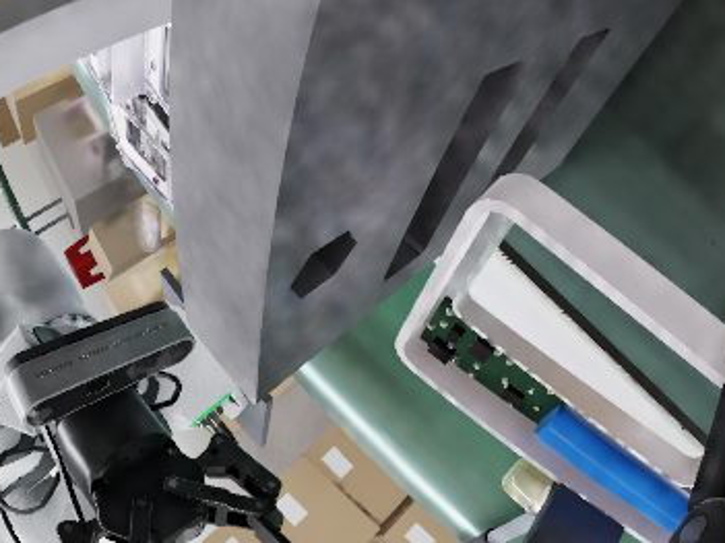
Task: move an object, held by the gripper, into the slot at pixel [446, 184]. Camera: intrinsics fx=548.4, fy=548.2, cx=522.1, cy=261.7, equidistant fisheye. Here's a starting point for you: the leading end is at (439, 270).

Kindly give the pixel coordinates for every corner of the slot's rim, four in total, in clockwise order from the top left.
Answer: (485, 74), (538, 53), (423, 252), (380, 284)
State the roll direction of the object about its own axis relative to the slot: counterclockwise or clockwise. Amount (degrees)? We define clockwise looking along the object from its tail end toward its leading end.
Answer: clockwise, 2°
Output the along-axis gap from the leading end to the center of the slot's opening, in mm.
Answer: 12 mm
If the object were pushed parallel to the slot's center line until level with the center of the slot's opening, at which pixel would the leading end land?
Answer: (400, 232)
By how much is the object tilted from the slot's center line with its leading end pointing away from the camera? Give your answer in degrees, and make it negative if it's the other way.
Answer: -4
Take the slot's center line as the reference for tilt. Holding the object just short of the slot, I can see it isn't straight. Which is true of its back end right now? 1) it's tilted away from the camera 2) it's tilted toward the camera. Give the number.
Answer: 1
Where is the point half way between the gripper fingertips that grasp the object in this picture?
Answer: (682, 418)
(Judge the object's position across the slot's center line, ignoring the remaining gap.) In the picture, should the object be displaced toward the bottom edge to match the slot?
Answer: No
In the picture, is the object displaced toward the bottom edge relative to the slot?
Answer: Yes
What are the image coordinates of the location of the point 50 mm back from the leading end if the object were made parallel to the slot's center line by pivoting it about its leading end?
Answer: (609, 429)
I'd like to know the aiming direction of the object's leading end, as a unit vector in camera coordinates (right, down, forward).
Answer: [-0.80, -0.60, 0.00]
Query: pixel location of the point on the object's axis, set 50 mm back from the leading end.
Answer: (623, 406)
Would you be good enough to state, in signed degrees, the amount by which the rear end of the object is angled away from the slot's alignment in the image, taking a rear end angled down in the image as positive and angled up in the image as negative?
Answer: -6°
